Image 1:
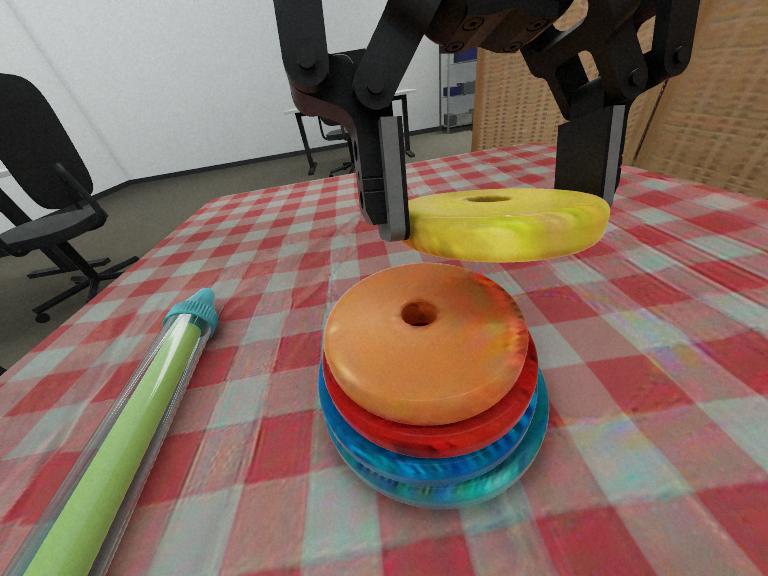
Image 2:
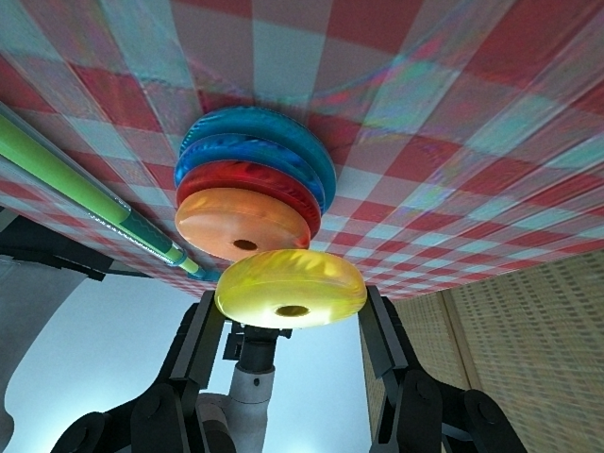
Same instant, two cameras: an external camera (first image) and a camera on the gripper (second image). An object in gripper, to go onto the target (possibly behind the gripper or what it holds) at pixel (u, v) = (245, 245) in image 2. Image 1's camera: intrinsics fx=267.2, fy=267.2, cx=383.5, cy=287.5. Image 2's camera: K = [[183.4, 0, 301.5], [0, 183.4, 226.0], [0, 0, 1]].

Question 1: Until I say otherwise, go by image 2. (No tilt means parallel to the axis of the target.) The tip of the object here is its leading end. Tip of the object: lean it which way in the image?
Right
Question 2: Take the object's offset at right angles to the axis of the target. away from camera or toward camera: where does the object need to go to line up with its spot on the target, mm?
away from camera, 15.1 mm
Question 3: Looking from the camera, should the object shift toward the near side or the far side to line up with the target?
Far side
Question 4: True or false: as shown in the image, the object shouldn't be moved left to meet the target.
False
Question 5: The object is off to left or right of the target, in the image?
Right
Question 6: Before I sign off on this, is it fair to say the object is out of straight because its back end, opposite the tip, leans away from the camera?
No
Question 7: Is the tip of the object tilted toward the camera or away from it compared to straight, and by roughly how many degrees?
Away from the camera, 12°
